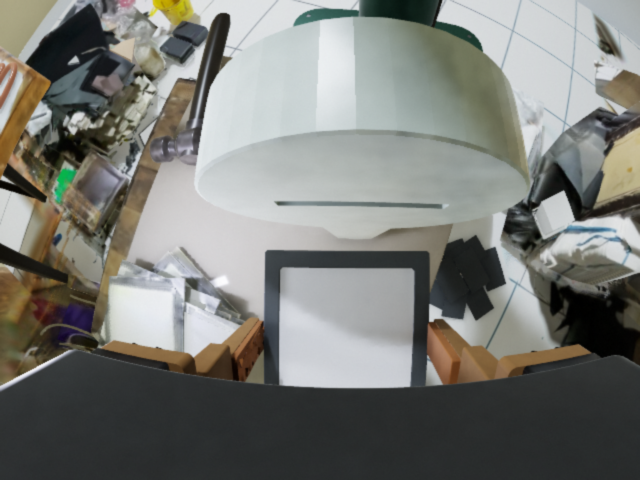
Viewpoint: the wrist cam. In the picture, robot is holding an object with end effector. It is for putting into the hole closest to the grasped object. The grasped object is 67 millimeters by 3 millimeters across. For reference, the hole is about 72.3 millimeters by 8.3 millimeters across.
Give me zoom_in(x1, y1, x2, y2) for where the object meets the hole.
zoom_in(100, 90, 480, 470)
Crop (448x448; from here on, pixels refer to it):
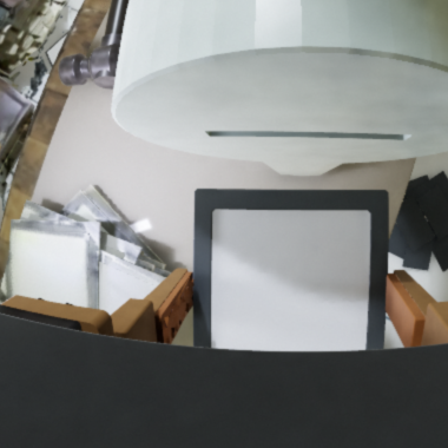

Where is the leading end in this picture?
(291, 189)

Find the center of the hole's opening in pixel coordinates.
(309, 134)

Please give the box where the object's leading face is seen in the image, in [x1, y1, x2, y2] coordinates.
[196, 188, 387, 190]

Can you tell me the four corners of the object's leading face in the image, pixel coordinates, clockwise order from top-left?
(196, 188), (387, 189), (384, 190), (198, 189)

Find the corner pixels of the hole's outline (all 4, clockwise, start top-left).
(204, 131), (412, 135), (405, 140), (209, 136)

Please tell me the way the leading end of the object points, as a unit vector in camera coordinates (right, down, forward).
[0.02, -0.99, 0.12]

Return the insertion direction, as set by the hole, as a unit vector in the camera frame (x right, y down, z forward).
[0.03, -0.99, 0.12]

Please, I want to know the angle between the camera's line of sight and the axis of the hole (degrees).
77 deg

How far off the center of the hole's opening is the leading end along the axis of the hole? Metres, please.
0.0193 m

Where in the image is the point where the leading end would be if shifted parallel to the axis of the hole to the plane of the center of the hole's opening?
(292, 134)

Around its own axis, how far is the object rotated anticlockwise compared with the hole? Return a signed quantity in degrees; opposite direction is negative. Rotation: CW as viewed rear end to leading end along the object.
0

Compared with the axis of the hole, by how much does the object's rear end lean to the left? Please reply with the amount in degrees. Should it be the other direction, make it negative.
-1
